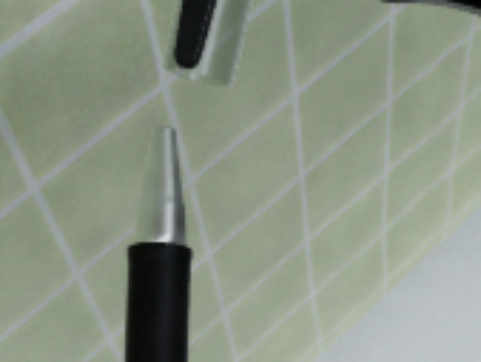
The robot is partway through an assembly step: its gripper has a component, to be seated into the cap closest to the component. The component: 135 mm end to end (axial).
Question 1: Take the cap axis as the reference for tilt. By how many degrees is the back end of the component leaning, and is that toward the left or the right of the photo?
11°, toward the right.

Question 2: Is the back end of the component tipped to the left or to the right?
right

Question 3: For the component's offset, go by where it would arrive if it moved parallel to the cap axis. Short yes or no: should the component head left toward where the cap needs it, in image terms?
No

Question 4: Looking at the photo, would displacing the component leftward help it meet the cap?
No

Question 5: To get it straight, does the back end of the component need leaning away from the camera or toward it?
Away from the camera

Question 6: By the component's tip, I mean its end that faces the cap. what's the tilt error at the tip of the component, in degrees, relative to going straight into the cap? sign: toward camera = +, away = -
-16°

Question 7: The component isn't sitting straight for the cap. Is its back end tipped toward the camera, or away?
Toward
